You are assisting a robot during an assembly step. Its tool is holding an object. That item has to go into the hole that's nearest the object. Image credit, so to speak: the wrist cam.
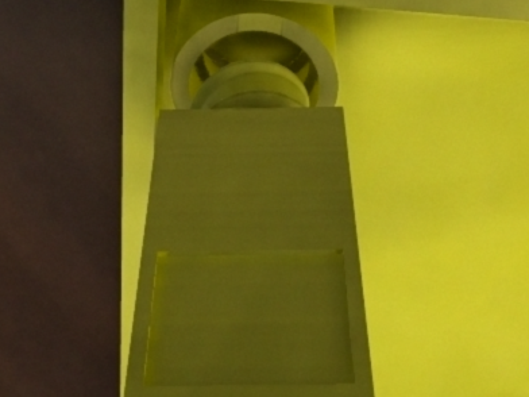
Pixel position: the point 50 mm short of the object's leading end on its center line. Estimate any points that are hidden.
[253, 276]

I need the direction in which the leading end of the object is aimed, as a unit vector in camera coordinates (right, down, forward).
[0.01, -0.65, 0.76]

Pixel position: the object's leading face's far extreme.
[252, 150]

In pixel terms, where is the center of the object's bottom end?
[254, 104]

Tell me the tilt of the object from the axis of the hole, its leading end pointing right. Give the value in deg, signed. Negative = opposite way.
-1

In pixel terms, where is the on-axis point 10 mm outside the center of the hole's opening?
[253, 118]

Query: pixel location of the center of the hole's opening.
[254, 88]

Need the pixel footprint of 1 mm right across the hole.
5.3

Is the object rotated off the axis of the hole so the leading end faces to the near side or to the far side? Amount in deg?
far side, 2°

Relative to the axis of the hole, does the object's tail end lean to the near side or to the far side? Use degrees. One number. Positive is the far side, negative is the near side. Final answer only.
-2

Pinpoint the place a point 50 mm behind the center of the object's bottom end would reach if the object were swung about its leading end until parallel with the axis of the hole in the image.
[249, 286]

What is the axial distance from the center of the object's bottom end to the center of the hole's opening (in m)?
0.0047 m

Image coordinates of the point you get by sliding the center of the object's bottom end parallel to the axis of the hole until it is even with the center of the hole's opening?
[254, 90]

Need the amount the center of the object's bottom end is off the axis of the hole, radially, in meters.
0.0005 m
